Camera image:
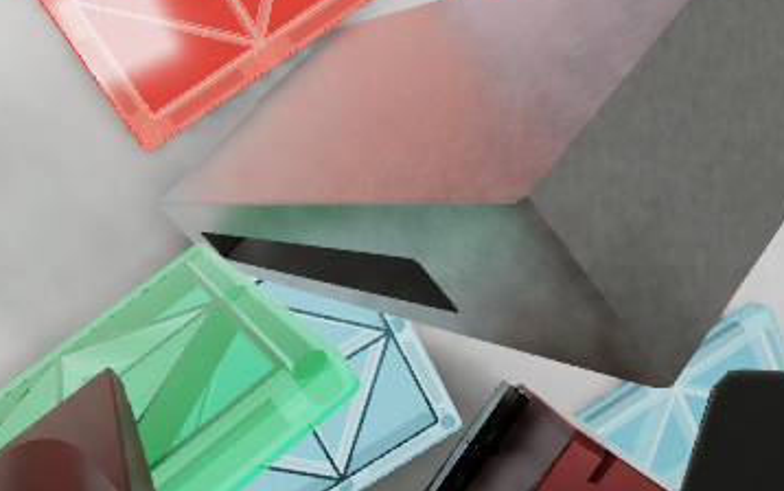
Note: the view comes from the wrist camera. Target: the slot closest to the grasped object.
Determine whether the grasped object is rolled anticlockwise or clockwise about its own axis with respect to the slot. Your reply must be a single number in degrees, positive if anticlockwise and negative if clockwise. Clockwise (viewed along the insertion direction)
-1.8
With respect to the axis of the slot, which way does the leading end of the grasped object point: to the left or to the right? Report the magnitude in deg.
9.7° right
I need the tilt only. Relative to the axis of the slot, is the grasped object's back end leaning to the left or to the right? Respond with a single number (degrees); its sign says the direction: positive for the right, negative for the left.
-9.7
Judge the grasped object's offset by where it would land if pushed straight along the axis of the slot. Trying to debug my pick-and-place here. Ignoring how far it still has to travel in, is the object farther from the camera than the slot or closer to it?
Farther
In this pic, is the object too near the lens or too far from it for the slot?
Too far
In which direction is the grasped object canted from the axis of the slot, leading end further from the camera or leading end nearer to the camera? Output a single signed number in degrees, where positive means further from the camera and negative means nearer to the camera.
-4.5
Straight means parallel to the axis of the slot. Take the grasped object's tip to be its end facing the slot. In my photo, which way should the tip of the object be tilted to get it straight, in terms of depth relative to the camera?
Away from the camera
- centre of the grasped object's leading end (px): (257, 290)
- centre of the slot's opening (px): (286, 259)
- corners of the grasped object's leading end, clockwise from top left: (200, 240), (340, 347), (366, 386), (216, 262)
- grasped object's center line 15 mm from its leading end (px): (185, 346)
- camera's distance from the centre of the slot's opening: 10.6 cm
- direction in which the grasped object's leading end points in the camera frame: [0.79, -0.59, 0.14]
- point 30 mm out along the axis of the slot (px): (153, 403)
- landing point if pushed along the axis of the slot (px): (281, 265)
